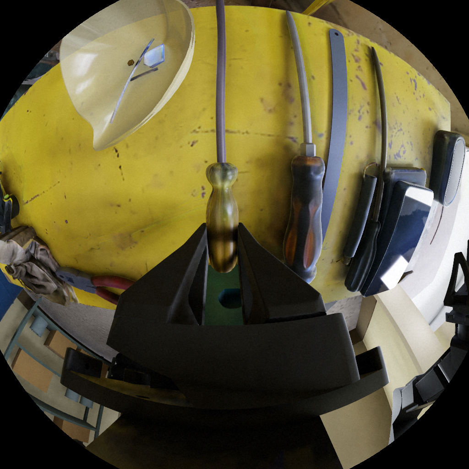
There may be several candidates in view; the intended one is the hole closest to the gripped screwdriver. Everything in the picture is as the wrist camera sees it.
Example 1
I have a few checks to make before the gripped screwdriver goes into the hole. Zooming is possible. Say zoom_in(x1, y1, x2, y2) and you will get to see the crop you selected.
zoom_in(130, 150, 310, 330)
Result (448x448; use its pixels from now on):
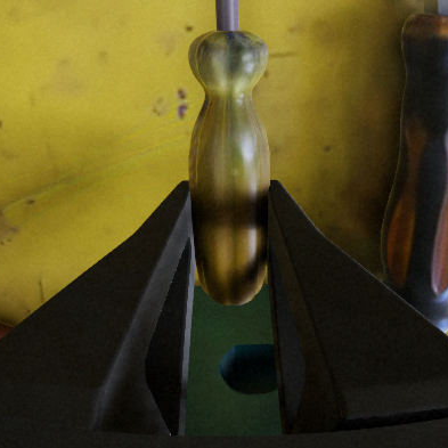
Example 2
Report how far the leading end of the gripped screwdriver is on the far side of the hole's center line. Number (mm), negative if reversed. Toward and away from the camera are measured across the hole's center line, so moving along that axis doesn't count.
3
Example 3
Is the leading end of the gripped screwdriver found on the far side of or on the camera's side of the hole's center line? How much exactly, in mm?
Far side, 3 mm
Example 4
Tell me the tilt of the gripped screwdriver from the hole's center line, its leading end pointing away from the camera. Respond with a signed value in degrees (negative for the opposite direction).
-4
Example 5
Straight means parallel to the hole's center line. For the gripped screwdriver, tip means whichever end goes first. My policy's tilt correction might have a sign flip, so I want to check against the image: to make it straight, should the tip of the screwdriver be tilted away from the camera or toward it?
The tip should be tilted away from the camera.
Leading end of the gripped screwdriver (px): [232, 294]
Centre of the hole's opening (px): [254, 366]
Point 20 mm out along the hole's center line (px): [253, 323]
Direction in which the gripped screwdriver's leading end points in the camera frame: [0.01, 0.90, 0.44]
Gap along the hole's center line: 29 mm
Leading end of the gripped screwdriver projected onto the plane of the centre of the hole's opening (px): [237, 360]
